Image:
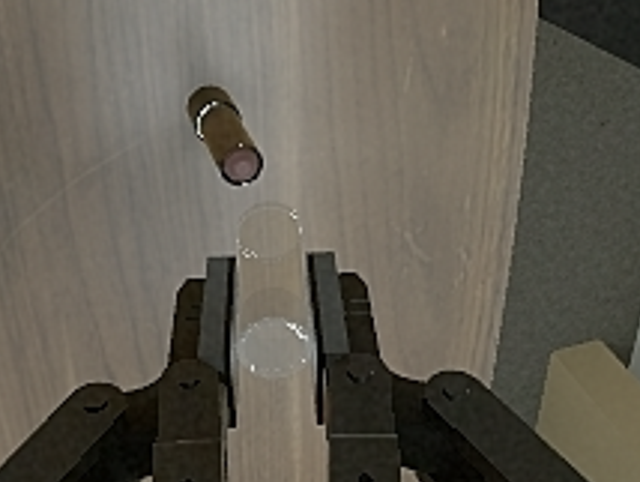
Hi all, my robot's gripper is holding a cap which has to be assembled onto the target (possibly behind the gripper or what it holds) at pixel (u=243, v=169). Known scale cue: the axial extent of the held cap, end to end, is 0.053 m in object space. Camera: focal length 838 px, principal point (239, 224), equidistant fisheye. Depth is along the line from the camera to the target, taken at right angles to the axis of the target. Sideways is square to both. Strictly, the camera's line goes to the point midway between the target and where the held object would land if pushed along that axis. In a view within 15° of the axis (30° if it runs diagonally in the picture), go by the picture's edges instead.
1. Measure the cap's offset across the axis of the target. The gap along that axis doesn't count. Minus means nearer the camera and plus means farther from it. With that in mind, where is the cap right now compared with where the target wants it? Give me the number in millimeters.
-3.8 mm
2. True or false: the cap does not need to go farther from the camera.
False
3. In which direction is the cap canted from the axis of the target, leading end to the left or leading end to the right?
Right
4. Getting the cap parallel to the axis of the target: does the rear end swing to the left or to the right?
Right
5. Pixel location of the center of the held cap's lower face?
(269, 229)
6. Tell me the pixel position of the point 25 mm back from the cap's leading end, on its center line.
(271, 280)
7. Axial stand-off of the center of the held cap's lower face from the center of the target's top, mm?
46.7 mm
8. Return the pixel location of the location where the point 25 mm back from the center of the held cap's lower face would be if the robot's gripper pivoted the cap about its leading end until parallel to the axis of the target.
(294, 276)
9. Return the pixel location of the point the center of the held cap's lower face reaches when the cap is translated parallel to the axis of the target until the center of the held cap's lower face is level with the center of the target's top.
(234, 162)
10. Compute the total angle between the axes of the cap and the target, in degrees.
13
